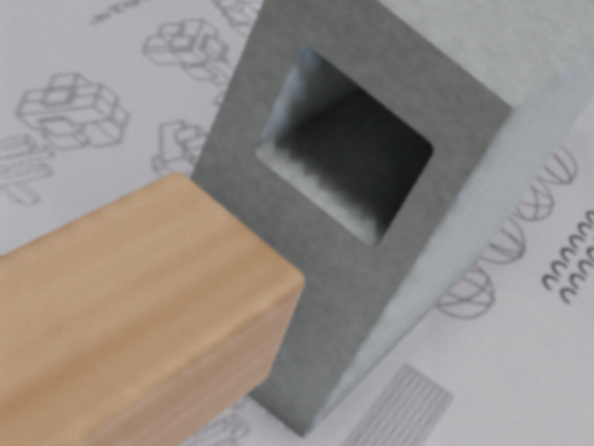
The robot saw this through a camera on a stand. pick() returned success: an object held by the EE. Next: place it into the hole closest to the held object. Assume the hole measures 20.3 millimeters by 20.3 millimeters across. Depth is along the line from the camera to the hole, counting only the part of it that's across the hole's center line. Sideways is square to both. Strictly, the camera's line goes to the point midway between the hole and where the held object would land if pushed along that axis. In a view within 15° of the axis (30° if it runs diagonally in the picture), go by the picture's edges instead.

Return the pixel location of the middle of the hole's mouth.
(340, 150)

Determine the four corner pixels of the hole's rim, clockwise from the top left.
(303, 41), (436, 147), (374, 251), (252, 153)

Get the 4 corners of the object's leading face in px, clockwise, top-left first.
(179, 163), (312, 275), (271, 378), (150, 275)

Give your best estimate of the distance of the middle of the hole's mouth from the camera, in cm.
13.0 cm

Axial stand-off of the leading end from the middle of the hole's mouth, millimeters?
20.9 mm

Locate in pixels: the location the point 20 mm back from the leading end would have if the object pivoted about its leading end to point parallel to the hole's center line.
(66, 392)

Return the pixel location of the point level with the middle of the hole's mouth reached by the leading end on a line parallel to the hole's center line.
(347, 187)

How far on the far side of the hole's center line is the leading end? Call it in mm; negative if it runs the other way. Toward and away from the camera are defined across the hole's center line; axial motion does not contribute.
3.0

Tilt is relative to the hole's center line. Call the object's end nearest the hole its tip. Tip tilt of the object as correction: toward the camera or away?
As correction, the tip should be tilted 4° away from the camera.

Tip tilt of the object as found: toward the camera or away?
As found, the tip is tilted 4° toward the camera.

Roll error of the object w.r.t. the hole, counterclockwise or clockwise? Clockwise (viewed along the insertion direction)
counterclockwise

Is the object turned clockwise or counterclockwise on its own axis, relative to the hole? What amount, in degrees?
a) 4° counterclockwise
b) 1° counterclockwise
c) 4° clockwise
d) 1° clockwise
a

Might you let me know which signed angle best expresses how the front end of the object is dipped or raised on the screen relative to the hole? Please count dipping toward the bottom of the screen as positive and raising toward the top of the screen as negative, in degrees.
+4°

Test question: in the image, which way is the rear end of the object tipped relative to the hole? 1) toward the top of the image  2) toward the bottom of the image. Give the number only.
1

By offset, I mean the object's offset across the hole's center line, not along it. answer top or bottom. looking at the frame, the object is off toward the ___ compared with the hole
bottom
